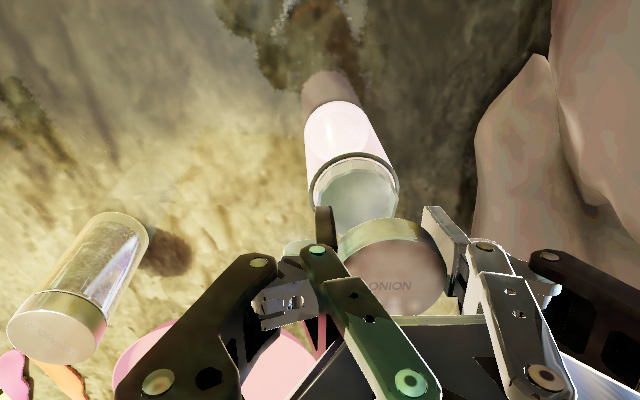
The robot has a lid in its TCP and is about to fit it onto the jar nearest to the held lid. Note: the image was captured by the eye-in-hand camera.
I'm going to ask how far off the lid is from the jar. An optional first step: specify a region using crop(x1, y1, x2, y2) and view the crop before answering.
crop(210, 120, 450, 360)
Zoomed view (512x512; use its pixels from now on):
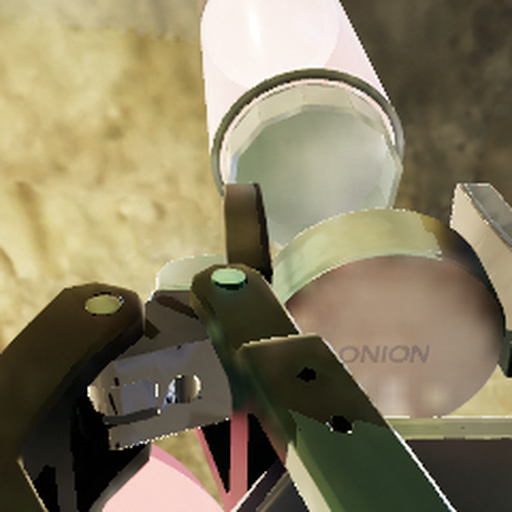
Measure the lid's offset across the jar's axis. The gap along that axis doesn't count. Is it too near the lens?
No
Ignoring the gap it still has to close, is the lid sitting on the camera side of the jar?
No
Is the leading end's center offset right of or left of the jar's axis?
right
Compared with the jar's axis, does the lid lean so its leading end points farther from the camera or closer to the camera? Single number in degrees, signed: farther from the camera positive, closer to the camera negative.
1
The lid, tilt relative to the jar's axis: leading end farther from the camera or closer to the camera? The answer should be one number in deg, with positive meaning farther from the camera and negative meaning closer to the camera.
1
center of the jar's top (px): x=314, y=182
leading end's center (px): x=369, y=304
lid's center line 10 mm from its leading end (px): x=379, y=341
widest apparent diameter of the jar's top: 176 px
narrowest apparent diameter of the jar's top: 146 px
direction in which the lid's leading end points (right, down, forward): [-0.05, -0.51, 0.86]
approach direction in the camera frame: [-0.07, -0.52, 0.85]
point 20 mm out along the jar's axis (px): x=330, y=238
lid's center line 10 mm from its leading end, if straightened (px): x=381, y=342
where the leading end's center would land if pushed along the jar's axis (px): x=341, y=214
